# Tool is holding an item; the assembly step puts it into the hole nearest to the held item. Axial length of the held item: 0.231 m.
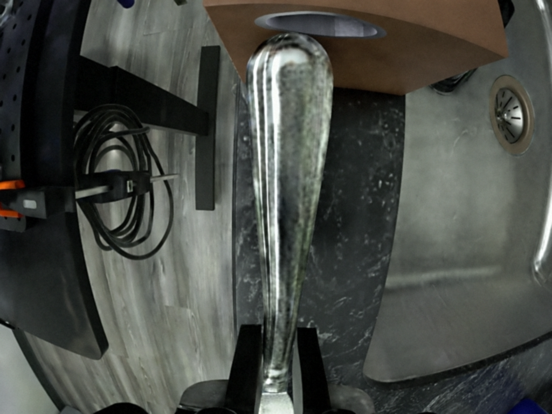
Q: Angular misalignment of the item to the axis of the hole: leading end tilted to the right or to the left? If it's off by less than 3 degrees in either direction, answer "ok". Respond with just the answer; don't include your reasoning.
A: ok
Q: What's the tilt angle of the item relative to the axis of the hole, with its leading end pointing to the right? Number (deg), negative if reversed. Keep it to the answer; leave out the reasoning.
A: +1
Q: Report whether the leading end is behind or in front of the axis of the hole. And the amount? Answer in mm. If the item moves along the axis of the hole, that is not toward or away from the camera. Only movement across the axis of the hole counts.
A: 4.0 mm behind
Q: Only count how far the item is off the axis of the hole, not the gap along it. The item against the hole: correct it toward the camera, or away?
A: toward the camera
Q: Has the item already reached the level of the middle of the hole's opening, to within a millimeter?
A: Yes
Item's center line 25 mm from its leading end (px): (289,125)
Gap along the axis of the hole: 0.7 mm
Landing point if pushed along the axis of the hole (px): (292,31)
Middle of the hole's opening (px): (322,25)
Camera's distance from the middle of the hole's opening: 7.0 cm
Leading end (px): (292,33)
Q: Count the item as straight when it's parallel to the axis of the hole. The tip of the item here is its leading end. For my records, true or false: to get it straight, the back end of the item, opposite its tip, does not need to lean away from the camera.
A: True
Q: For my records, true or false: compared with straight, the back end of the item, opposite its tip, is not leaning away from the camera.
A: False
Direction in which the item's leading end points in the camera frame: [0.04, -0.96, -0.27]
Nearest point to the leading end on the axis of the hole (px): (322,27)
